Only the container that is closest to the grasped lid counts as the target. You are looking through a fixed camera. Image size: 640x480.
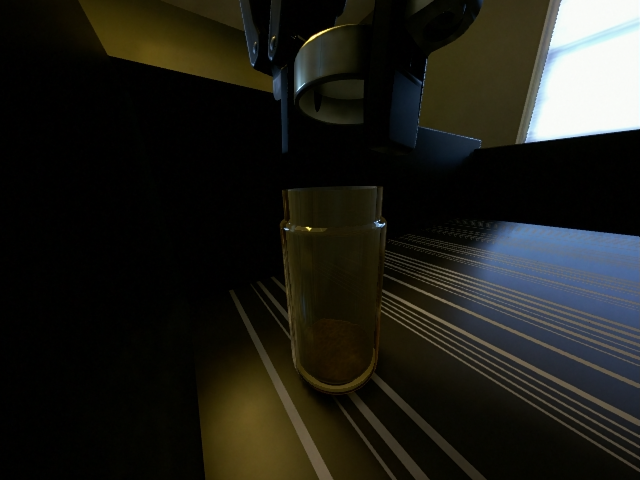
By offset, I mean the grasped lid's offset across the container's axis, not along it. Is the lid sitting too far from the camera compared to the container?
Yes
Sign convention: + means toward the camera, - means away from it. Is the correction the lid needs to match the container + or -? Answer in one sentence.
The correction is +.
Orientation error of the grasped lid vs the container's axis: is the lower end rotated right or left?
left
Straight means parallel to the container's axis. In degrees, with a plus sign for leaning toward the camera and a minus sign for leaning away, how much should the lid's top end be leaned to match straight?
+4°
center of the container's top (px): (332, 216)
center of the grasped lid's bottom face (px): (348, 108)
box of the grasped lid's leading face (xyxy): [294, 75, 408, 126]
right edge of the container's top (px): (384, 215)
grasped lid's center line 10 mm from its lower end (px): (350, 79)
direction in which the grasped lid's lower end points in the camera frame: [-0.04, 0.97, 0.23]
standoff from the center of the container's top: 42 mm
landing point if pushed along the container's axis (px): (348, 211)
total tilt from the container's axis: 6°
